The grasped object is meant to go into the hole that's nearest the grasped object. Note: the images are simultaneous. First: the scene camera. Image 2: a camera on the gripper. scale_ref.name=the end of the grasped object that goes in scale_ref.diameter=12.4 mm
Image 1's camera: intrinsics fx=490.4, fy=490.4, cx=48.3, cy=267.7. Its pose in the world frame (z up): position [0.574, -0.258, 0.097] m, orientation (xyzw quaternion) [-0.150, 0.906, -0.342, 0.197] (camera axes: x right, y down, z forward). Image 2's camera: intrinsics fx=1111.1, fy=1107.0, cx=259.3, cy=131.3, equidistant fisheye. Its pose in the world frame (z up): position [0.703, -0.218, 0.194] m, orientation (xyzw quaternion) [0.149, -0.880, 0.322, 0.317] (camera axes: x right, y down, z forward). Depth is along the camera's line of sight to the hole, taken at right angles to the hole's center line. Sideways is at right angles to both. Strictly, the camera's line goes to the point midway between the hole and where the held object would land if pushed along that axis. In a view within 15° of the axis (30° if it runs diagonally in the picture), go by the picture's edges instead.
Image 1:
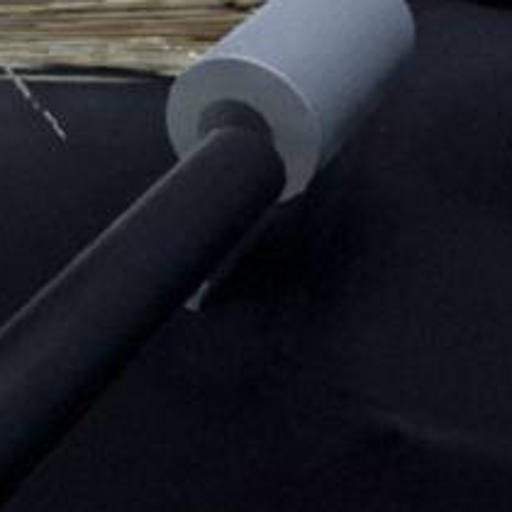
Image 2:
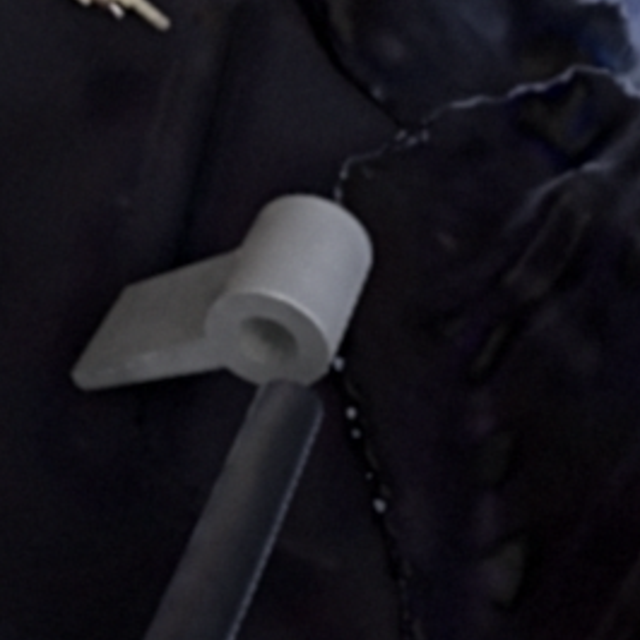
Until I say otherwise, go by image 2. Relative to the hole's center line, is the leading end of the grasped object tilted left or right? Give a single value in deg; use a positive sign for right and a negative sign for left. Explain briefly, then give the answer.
Leading end at (290, 402)
50 mm back along its center line: (195, 623)
If it were straight, that would be at (193, 622)
The difference has a component of 2.3 px right
At about 6.39 px/mm, that's 2.3 / 6.39 = 0.4 mm
Its rear end leans asin(0.4 / 50) = 0° that way
=> 0

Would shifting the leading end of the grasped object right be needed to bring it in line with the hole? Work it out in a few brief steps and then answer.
Leading end at (290, 402), hole at (266, 342)
Gap along the axis ≈ 11.5 mm
Pushed straight in, it lands at (308, 360)
Its miss has a component of 46.2 px right
Scale that way ≈ 5.21 px/mm
Offset = 46.2 / 5.21 = 8.9 mm
=> no
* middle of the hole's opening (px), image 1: (234, 137)
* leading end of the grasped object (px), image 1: (240, 168)
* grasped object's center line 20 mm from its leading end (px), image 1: (146, 264)
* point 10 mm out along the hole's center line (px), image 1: (196, 173)
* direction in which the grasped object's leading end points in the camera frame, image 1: [0.69, -0.62, 0.37]
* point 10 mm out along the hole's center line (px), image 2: (249, 377)
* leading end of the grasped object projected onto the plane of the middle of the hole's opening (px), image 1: (285, 123)
